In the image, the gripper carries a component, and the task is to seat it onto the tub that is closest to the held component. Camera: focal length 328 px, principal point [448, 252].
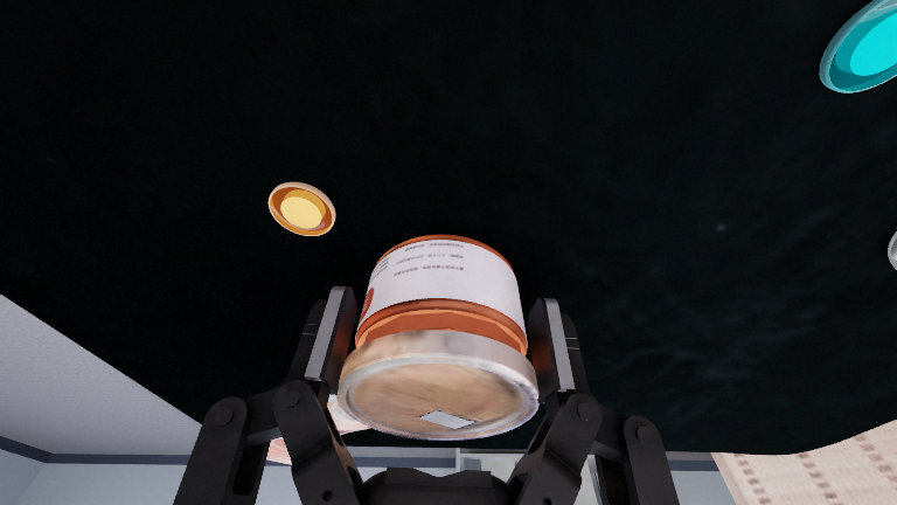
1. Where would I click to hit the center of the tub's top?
[440, 373]
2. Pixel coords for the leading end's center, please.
[438, 383]
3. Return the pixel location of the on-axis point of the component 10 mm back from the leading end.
[437, 406]
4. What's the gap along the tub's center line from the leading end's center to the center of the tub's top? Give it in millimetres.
6.9 mm
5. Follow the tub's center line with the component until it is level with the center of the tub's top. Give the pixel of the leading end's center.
[439, 368]
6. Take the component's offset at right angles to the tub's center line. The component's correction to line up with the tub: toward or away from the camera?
Away
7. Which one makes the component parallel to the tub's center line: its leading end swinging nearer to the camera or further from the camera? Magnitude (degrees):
0 degrees
